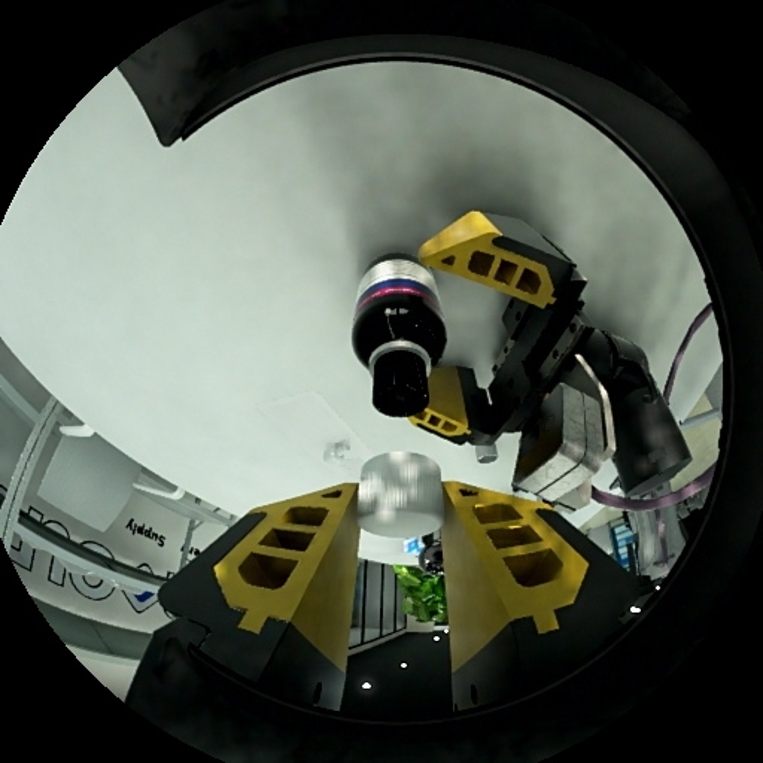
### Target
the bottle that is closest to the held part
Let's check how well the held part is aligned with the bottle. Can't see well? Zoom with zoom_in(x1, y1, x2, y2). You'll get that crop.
zoom_in(250, 350, 500, 600)
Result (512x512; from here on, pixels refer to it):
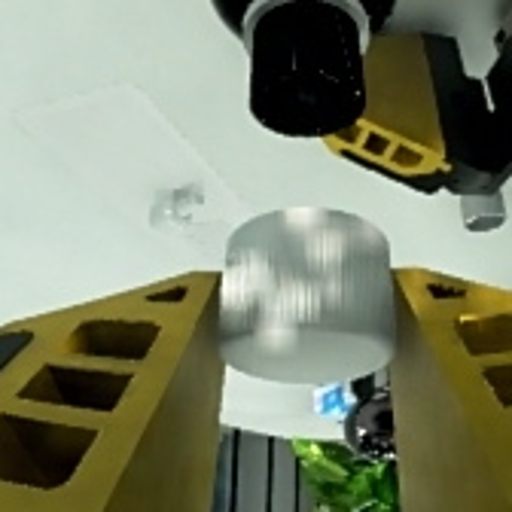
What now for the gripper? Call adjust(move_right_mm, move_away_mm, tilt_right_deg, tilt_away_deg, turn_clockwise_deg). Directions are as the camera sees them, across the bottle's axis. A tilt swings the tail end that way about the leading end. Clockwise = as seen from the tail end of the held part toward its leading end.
adjust(0.3, -0.5, 1, 8, 0)
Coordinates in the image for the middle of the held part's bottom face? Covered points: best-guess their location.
x=307, y=252
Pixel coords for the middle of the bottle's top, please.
x=307, y=105
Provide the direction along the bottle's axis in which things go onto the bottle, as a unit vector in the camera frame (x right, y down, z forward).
[0.03, -0.75, 0.66]
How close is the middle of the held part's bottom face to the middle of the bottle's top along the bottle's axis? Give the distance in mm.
30.9 mm
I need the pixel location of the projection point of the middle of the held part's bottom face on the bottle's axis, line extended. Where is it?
x=309, y=251
